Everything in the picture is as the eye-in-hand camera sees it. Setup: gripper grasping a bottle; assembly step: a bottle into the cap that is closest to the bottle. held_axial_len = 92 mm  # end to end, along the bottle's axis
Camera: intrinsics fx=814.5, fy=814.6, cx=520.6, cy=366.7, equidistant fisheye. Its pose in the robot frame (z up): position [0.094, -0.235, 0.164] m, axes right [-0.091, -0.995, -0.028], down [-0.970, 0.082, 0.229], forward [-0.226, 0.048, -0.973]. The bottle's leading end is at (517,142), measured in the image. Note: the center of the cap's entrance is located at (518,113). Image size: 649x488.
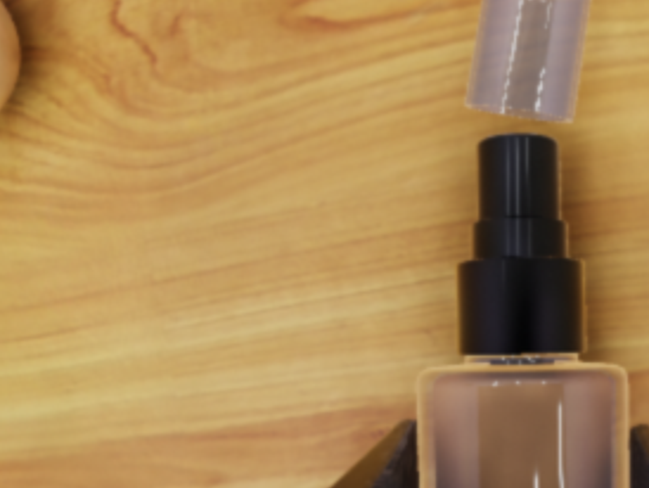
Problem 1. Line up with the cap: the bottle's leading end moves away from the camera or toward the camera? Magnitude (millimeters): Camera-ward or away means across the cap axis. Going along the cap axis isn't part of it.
Can't tell exactly from this view: somewhere between 6 mm toward and 18 mm away. A closer look or another angle would help.

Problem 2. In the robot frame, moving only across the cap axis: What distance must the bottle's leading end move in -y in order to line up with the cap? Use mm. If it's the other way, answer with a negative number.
-1

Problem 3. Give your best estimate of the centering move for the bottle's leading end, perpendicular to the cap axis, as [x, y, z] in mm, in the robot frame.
[0.1, 0.6, 0.5]

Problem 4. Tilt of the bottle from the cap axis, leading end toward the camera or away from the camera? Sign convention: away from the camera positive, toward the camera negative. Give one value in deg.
12

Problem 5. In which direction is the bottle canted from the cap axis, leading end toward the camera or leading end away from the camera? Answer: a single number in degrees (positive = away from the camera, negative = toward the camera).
12

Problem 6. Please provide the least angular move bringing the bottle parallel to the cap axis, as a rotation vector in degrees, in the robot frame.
[-3, -11, -10]

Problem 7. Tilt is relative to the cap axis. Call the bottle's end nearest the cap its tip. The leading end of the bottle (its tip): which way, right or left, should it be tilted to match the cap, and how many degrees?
Right, 9°

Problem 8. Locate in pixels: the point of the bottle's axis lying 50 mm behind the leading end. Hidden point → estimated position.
(522,425)

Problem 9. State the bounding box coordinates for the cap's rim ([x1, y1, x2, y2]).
[469, 105, 568, 121]

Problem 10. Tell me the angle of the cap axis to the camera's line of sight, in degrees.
86 degrees

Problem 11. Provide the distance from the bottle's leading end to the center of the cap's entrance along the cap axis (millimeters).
5 mm

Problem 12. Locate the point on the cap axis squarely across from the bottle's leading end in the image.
(514,141)

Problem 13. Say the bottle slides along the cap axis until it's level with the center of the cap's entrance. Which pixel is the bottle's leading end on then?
(521,114)

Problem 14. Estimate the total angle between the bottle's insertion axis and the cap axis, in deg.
15 degrees
